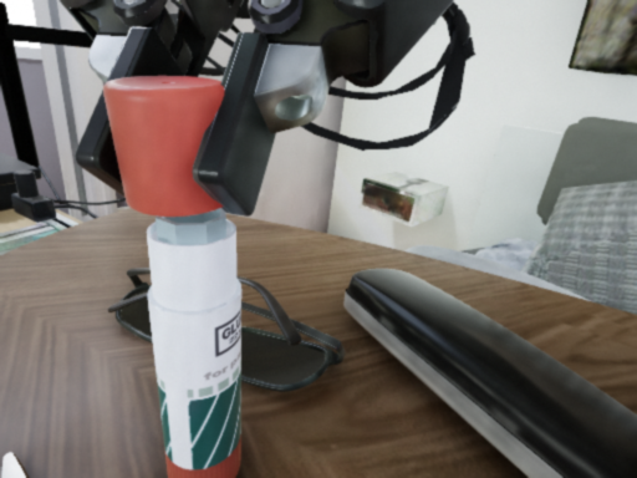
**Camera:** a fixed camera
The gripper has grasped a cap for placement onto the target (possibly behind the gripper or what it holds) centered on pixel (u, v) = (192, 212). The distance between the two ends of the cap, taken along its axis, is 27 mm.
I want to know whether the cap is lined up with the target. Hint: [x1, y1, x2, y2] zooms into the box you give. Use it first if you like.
[70, 70, 290, 290]
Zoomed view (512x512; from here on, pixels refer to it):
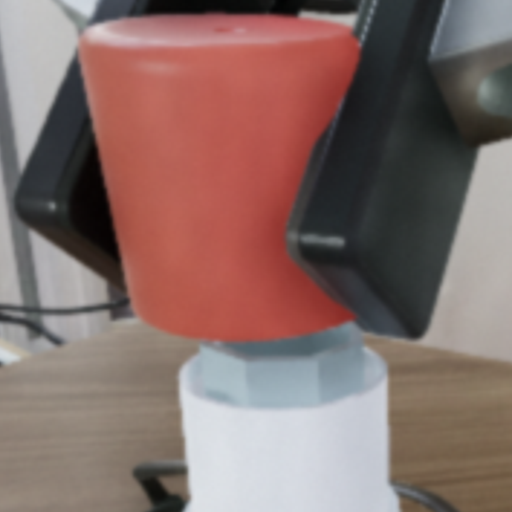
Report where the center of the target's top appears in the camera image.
[284, 332]
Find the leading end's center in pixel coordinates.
[265, 290]
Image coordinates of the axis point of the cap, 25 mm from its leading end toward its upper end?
[231, 45]
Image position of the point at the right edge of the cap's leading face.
[388, 281]
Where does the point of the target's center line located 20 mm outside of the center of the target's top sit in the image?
[275, 157]
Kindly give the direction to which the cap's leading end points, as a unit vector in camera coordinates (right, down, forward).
[-0.04, 0.88, 0.48]
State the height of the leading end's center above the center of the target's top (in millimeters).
6.5 mm
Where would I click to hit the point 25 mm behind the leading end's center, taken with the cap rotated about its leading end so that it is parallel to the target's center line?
[250, 43]
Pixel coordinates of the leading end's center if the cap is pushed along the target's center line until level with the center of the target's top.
[269, 346]
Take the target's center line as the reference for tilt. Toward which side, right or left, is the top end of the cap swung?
left
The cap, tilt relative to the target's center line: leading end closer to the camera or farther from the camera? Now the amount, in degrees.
Farther, 4°
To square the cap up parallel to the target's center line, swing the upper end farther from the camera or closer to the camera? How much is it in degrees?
Farther, 4°
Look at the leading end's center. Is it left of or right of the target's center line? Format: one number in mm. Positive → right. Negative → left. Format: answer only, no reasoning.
-1.7
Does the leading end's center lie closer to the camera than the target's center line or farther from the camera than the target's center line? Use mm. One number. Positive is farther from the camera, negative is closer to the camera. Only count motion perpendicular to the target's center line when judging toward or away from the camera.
-4.3
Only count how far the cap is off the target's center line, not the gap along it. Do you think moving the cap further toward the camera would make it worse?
Yes
